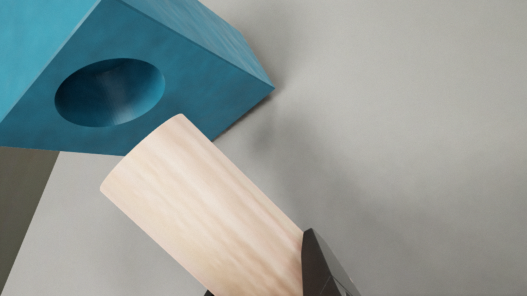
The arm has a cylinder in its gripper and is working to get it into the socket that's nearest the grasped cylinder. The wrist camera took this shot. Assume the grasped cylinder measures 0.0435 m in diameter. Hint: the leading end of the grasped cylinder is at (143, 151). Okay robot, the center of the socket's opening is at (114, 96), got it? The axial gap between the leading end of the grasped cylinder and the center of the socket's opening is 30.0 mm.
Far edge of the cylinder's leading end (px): (141, 162)
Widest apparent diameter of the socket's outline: 112 px
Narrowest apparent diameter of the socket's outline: 66 px
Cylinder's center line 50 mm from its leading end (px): (231, 234)
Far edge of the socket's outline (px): (125, 122)
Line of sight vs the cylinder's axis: 82.1 deg
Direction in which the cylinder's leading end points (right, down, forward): [-0.70, -0.70, -0.10]
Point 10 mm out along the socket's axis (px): (121, 114)
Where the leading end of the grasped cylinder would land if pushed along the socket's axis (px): (119, 94)
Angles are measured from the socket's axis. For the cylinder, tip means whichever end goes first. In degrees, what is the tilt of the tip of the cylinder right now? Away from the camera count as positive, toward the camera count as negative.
-18.5°
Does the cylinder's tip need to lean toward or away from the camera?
It needs to lean away from the camera.
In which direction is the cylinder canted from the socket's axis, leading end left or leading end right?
Left
